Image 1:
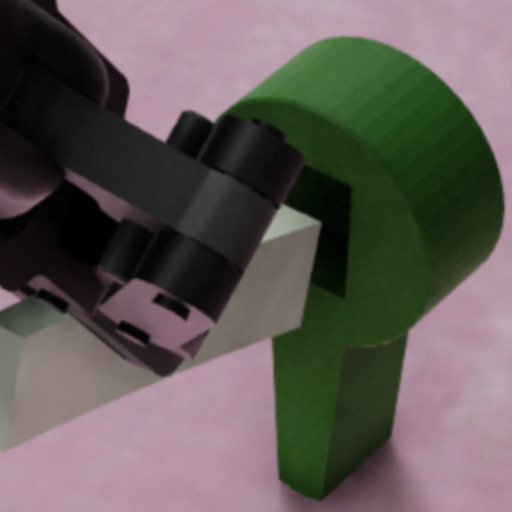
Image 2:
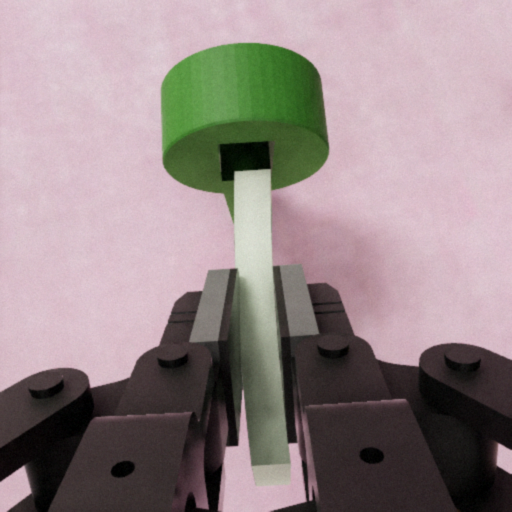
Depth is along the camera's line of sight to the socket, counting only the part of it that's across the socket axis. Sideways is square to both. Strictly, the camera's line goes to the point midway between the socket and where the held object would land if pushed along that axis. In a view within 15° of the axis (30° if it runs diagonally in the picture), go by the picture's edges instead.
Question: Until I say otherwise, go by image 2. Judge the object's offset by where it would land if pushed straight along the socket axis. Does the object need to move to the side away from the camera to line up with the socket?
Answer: No
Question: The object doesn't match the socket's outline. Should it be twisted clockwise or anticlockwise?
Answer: clockwise
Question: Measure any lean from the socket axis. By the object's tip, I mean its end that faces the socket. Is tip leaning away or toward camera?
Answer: away
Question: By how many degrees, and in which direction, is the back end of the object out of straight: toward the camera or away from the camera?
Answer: 18°, toward the camera
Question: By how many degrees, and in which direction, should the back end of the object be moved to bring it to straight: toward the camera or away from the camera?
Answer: 18°, away from the camera
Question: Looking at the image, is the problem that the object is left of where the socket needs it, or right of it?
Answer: It's right of it.
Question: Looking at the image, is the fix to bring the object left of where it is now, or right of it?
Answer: The fix is to bring it left.
